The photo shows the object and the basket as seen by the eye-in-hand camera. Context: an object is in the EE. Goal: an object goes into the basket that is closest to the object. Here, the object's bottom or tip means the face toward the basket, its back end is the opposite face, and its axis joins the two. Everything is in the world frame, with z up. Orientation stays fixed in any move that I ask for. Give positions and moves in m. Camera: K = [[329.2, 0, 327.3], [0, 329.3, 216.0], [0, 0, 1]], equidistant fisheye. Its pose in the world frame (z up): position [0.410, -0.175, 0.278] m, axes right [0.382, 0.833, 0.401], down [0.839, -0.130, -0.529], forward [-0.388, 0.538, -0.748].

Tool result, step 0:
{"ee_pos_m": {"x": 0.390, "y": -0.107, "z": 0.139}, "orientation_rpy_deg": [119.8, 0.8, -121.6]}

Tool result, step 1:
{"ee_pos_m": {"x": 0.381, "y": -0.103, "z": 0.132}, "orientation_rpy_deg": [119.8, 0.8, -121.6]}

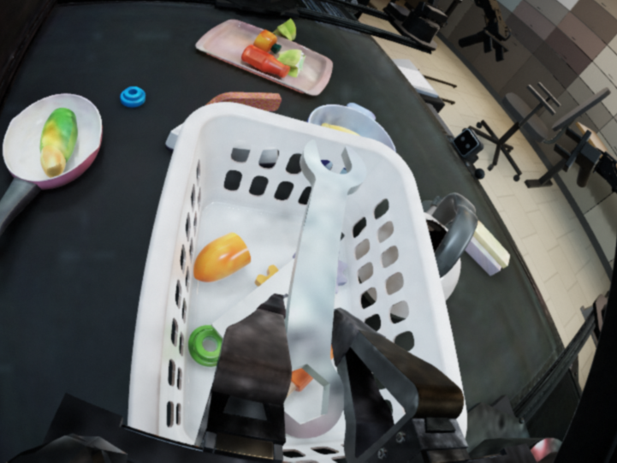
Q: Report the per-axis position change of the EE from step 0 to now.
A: {"x": -0.009, "y": 0.004, "z": -0.007}

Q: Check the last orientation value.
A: [119.8, 0.8, -121.6]

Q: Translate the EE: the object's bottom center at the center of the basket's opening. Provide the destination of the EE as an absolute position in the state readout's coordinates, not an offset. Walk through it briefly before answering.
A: Now at {"x": 0.381, "y": -0.103, "z": 0.132}
Move by {"x": 0.000, "y": 0.008, "z": -0.024}
x: 0.381 + 0.000 = 0.381
y: -0.103 + 0.008 = -0.095
z: 0.132 - 0.024 = 0.108
Final answer: {"x": 0.381, "y": -0.095, "z": 0.108}
